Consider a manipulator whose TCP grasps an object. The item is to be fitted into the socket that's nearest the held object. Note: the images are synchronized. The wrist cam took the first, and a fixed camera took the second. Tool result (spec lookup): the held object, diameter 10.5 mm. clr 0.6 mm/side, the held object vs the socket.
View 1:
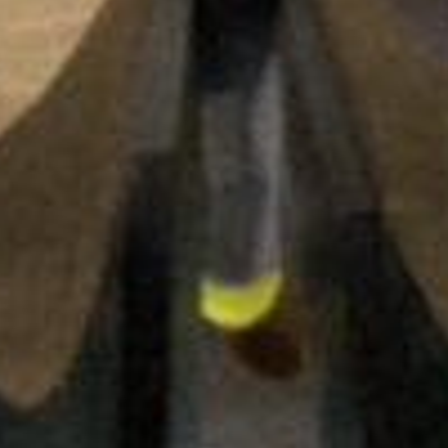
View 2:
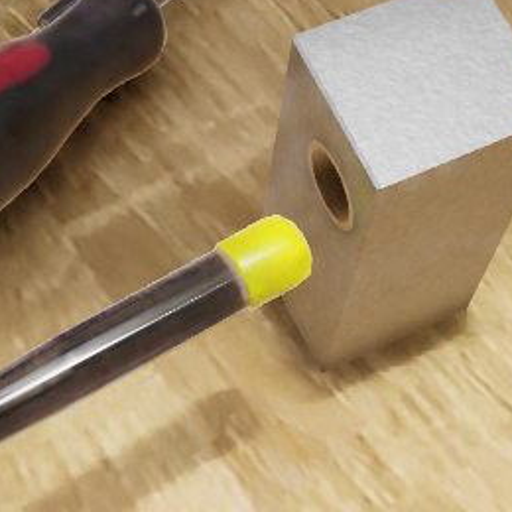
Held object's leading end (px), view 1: [233, 286]
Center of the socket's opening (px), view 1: [274, 329]
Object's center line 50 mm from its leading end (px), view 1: [232, 69]
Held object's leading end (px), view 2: [297, 242]
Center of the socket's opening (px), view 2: [330, 185]
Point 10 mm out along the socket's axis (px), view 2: [267, 210]
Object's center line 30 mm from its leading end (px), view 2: [108, 346]
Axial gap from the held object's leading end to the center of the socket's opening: 8 mm
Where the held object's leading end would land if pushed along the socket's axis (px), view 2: [349, 220]
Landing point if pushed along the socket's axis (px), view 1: [225, 314]
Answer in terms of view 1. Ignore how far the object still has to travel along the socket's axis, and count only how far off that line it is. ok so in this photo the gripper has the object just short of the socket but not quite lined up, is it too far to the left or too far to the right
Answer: too far to the left
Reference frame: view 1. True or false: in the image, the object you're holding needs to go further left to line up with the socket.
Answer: False
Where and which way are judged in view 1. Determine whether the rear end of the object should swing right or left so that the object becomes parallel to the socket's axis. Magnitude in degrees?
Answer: Right, 7 deg
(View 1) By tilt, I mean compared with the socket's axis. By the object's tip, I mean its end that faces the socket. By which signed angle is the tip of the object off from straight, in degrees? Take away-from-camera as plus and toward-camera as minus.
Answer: +3°
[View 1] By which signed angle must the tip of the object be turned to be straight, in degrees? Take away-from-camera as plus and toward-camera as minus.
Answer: -3°
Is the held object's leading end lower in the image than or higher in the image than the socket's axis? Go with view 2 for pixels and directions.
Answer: Lower
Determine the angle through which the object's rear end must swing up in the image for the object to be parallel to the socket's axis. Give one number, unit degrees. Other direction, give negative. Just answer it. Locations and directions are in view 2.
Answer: 6
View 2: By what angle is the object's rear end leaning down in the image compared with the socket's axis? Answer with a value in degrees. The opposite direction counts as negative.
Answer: 6
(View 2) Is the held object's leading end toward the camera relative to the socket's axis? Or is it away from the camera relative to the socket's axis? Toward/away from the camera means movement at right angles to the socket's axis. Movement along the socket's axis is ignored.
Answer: Toward
